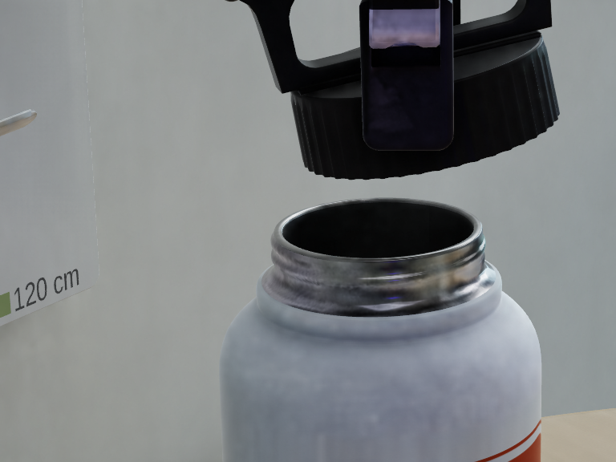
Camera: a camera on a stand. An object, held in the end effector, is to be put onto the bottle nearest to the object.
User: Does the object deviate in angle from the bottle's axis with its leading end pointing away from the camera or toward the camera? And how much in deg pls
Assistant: 0°

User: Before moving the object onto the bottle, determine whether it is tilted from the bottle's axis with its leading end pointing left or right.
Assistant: Right

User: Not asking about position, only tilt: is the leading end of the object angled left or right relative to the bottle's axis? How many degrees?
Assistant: 10° right

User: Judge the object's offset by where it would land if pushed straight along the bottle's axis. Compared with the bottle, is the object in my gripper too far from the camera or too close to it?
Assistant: It's too close to the camera.

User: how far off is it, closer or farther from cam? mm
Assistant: closer, 14 mm
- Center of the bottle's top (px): (377, 226)
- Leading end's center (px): (430, 137)
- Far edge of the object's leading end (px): (428, 106)
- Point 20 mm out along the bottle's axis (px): (376, 156)
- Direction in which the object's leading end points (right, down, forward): [0.21, 0.94, 0.29]
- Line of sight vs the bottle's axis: 73°
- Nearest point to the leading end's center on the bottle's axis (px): (375, 125)
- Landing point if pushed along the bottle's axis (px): (431, 241)
